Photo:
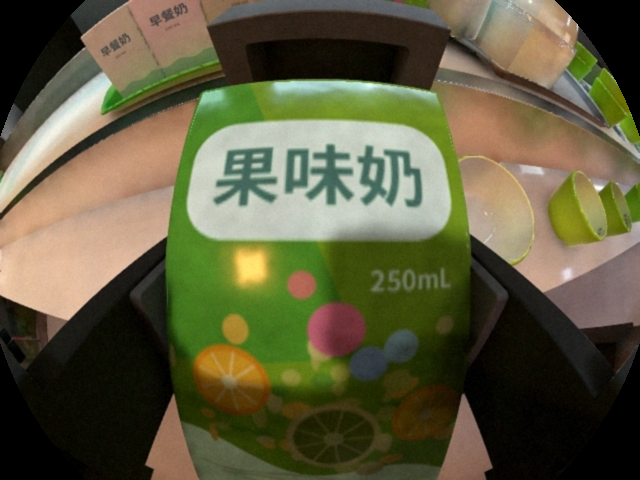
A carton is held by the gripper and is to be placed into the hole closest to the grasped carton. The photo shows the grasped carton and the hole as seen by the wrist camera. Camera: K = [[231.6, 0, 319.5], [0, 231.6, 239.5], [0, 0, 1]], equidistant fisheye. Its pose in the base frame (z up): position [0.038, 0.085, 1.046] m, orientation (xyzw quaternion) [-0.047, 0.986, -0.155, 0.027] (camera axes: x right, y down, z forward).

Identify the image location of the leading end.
[319, 123]
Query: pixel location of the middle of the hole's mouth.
[326, 80]
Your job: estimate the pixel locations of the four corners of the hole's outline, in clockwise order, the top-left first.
[242, 44], [411, 47], [392, 120], [263, 114]
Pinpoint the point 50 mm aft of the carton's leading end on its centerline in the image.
[318, 285]
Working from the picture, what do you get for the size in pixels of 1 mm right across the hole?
2.3
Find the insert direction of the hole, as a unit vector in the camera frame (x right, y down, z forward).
[0.10, -0.95, 0.30]
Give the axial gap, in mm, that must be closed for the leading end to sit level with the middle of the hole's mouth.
36.5 mm
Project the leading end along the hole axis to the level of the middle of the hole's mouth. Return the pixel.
[327, 68]
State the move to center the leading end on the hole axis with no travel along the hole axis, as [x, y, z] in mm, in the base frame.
[0.8, 0.0, -6.2]
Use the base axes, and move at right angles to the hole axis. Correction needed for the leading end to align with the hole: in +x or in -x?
+x
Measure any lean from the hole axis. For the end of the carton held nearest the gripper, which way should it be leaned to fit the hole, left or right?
left
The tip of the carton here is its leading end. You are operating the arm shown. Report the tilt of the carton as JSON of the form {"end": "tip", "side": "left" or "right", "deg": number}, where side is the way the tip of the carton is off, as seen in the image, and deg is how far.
{"end": "tip", "side": "left", "deg": 6}
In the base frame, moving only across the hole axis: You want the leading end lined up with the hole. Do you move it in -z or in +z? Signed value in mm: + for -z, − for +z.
+6.2
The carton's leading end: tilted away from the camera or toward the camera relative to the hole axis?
Toward
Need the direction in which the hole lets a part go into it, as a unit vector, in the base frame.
[0.00, -1.00, 0.00]
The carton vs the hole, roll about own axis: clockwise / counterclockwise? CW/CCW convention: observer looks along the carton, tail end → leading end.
Clockwise
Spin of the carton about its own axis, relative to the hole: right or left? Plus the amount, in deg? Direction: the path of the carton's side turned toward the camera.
Right, 3°
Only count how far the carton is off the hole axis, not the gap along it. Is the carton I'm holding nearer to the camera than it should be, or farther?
It's nearer than it should be.
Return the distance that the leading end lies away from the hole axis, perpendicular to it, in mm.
6.3 mm
